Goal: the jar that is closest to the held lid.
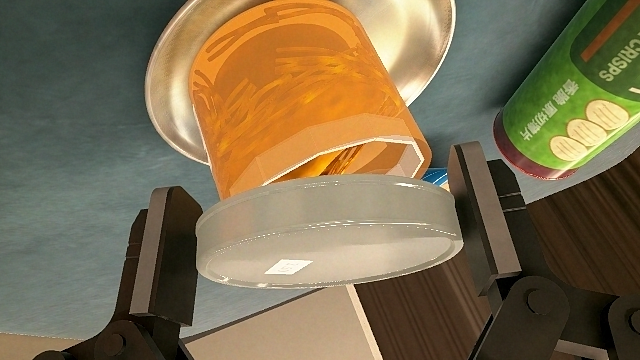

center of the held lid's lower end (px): (327, 226)
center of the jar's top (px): (333, 197)
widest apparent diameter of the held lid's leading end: 260 px
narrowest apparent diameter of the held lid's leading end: 81 px
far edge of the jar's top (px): (342, 226)
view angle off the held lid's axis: 72.7°
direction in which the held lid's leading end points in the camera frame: [-0.08, -0.91, 0.40]
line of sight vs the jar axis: 68.6°
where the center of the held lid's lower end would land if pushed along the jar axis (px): (311, 185)
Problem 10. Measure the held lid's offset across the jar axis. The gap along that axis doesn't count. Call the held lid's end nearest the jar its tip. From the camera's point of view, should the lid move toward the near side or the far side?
Toward the far side.
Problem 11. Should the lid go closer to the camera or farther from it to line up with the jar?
Farther
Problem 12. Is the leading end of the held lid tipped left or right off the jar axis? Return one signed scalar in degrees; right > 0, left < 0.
+15.0
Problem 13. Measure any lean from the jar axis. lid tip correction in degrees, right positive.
-15.0
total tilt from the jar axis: 15.0°
